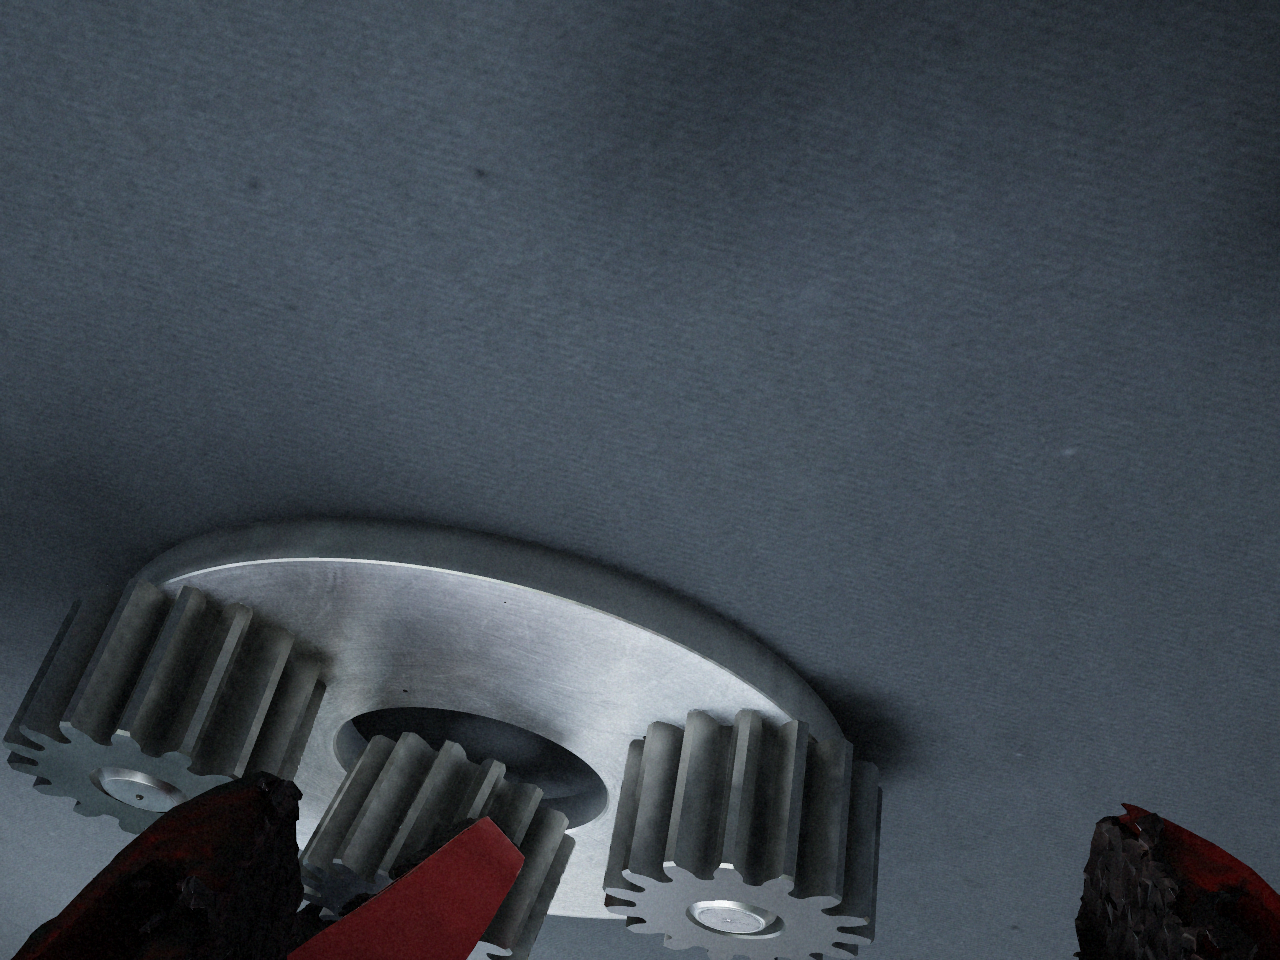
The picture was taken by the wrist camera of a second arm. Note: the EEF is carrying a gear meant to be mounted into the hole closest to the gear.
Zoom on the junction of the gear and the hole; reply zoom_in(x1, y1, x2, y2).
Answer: zoom_in(190, 480, 670, 960)
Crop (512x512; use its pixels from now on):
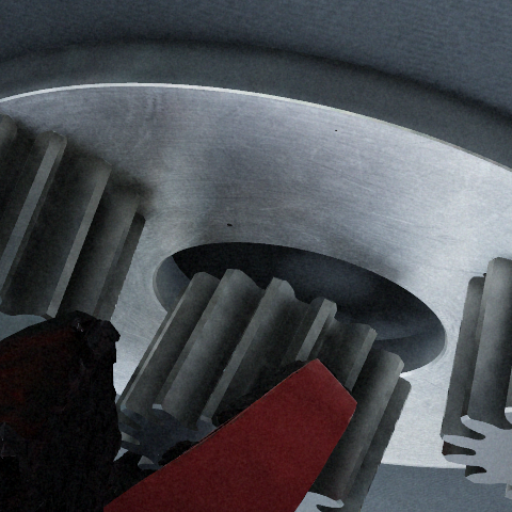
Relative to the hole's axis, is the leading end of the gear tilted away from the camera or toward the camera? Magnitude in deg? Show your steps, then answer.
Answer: If it were straight, the gear would be seen about 68° from end-on
It's seen about 67° from end-on
Its tail end leans 68 - 67 = 1° toward the camera, so its leading end points away from the camera
Final answer: Away, 1°
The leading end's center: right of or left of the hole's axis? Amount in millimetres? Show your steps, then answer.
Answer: Leading end at [295, 341], hole at [299, 316]
Gap along the axis ≈ 4.6 mm
Pushed straight in, it lands at [302, 316]
Its miss has a component of 2.7 px right
Scale that way ≈ 5.84 px/mm
Offset = 2.7 / 5.84 = 0.5 mm
Final answer: Right, 0.5 mm
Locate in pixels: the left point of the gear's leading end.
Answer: [182, 290]
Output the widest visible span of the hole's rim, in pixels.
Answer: 295 px
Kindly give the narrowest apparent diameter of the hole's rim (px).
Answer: 120 px
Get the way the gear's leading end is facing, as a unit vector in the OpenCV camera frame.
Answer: [0.34, -0.71, 0.62]
